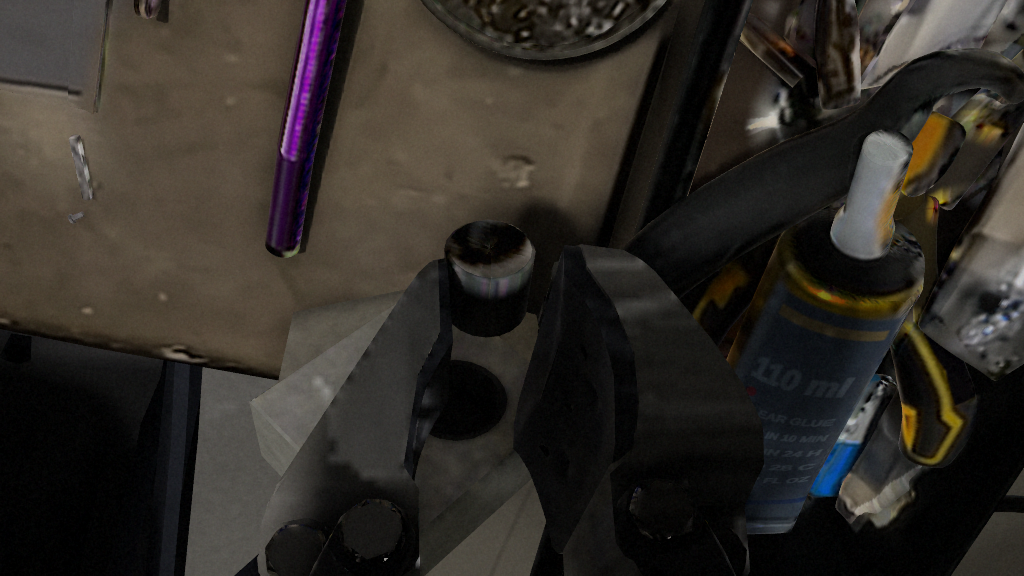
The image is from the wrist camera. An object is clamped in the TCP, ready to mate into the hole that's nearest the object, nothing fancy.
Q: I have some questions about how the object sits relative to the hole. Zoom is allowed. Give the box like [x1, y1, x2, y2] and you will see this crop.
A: [320, 246, 650, 576]
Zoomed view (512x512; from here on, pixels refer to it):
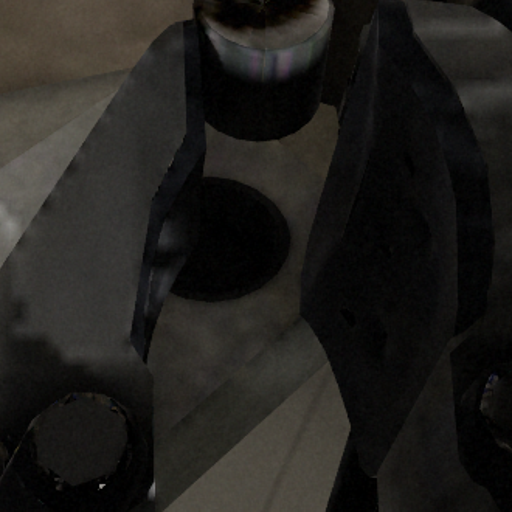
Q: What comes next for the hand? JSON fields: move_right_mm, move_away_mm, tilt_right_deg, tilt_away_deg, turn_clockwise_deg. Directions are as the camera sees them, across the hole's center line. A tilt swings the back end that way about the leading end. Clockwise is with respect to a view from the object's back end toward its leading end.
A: {"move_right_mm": -3.9, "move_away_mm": 3.2, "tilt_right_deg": 0, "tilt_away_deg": 4, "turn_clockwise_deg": 0}
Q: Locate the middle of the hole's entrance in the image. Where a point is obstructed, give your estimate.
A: x=209, y=236
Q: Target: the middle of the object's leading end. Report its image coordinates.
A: x=255, y=94
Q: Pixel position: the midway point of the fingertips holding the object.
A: x=256, y=22
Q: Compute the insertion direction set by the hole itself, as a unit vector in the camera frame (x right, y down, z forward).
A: [-0.09, 0.65, 0.75]
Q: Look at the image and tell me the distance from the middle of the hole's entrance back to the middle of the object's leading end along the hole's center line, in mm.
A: 33.8
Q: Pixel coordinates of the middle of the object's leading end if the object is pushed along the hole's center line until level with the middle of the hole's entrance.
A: x=237, y=259
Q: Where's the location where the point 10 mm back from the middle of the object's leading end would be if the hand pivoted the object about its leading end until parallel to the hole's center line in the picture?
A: x=262, y=34
